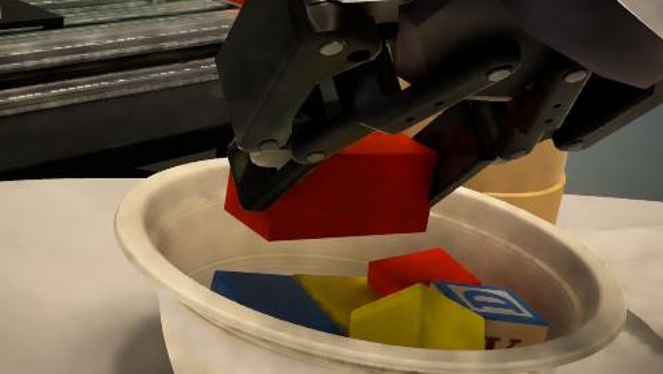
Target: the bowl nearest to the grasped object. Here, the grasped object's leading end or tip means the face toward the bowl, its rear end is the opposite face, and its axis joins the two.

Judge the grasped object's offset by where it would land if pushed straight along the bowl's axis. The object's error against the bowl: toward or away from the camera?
Away
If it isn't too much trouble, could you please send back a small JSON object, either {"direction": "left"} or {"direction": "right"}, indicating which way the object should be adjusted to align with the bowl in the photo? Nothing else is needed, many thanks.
{"direction": "right"}
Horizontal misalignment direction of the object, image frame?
left
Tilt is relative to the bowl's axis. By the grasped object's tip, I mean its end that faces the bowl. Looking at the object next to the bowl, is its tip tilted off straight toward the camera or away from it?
Its tip is tilted off toward the camera.
